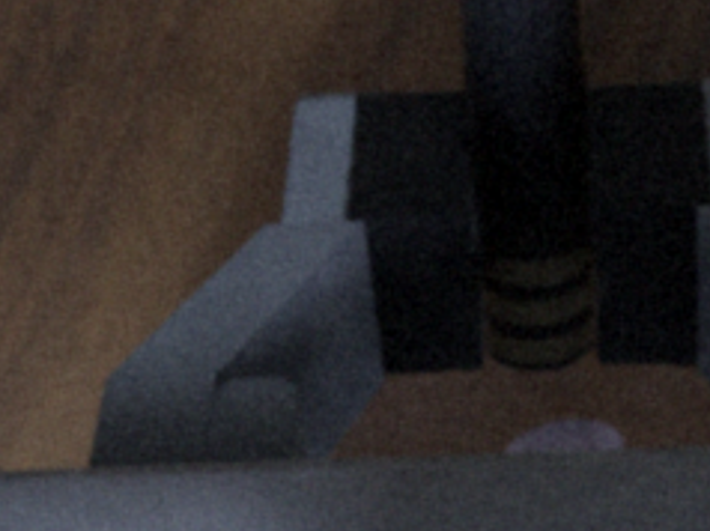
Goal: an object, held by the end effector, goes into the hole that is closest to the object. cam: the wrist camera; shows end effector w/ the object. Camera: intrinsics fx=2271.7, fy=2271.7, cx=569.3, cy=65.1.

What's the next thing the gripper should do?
Tilt the object's tail end 7 degrees left and 8 degrees away from the camera, pivoting on its leading end. Shift the object 3.9 mm toward the camera. Then slide it straight in.
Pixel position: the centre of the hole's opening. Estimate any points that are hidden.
(561, 452)
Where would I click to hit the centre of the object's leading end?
(540, 347)
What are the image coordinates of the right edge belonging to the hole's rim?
(622, 439)
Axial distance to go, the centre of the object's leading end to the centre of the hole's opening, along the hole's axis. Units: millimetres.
8.6 mm
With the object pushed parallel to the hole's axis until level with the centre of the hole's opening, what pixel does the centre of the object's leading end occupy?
(557, 430)
